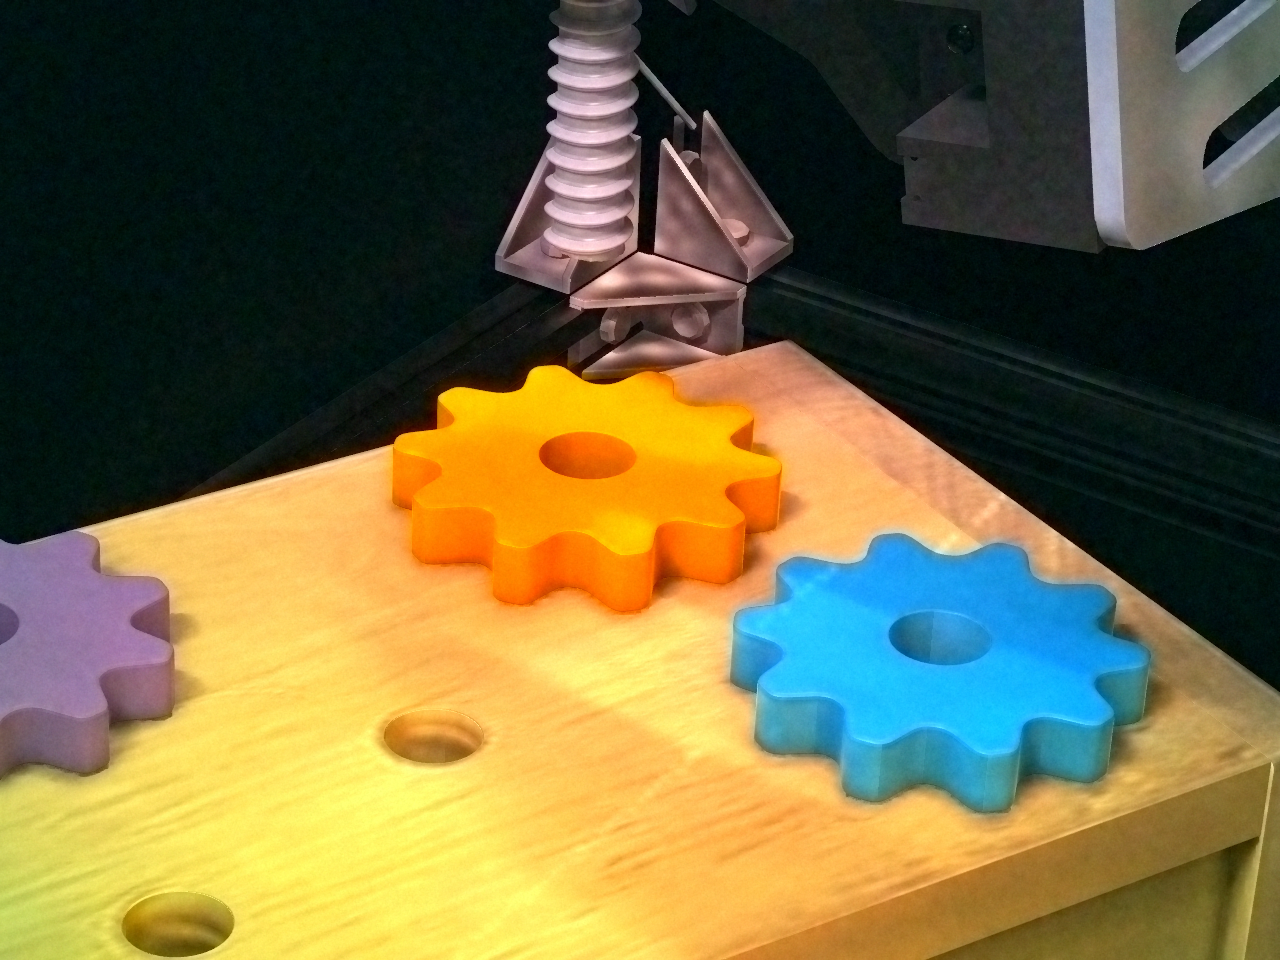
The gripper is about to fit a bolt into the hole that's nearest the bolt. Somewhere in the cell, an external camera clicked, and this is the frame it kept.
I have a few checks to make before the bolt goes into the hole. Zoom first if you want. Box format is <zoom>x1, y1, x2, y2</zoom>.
<zoom>150, 0, 880, 730</zoom>
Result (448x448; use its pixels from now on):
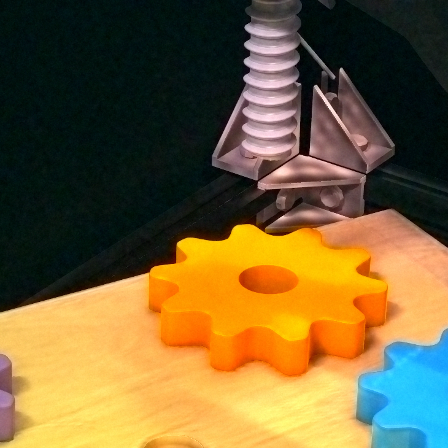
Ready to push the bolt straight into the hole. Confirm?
Not yet. Shift the bolt 1.5 mm right and 3.4 mm toward the camera. Then push it straight in.
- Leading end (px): (266, 151)
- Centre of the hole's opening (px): (268, 279)
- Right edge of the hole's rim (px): (298, 280)
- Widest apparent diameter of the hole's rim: 59 px
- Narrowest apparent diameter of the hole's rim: 29 px
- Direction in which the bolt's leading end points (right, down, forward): [-0.04, 0.86, 0.51]
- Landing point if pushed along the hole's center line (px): (262, 271)
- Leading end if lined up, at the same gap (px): (273, 158)
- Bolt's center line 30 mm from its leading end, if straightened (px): (271, 26)
